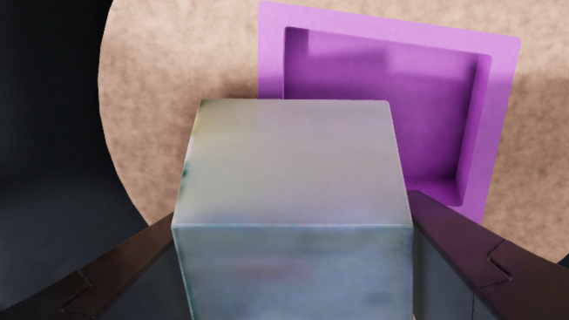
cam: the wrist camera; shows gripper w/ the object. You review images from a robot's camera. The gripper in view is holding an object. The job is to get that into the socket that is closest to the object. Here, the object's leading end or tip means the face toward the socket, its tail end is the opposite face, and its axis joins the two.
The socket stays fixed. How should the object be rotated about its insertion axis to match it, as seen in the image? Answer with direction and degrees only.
clockwise 7 degrees
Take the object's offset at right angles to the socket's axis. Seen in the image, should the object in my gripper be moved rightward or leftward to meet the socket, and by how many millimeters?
Rightward, 16.9 mm
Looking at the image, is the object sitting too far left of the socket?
Yes
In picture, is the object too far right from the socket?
No
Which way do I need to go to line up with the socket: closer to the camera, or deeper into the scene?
Closer to the camera.
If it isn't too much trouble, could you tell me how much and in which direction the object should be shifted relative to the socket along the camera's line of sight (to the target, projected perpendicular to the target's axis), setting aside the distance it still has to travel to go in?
7.8 mm toward the camera
